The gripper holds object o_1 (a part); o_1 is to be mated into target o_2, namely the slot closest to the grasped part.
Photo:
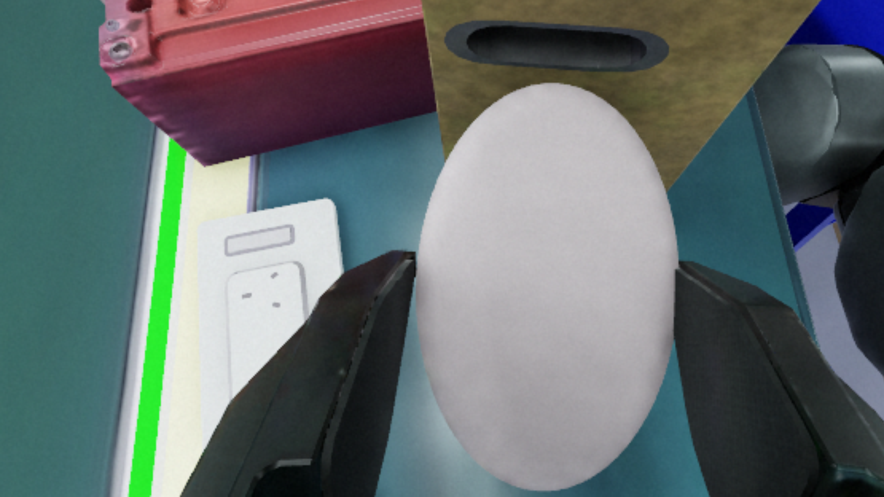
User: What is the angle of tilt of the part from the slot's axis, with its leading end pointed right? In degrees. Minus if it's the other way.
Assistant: 1
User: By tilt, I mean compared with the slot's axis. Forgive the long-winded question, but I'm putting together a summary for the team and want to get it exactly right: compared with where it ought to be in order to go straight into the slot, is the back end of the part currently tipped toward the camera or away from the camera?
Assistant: Away
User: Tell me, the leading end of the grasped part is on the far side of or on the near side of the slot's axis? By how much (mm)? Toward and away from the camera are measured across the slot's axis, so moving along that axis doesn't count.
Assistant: near side, 0.3 mm
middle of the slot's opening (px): (556, 48)
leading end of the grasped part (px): (555, 83)
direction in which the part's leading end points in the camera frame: [0.05, -0.99, 0.14]
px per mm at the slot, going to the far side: 3.1
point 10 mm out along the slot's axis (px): (555, 89)
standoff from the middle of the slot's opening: 8.8 mm
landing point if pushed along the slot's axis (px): (556, 47)
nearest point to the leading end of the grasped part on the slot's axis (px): (555, 84)
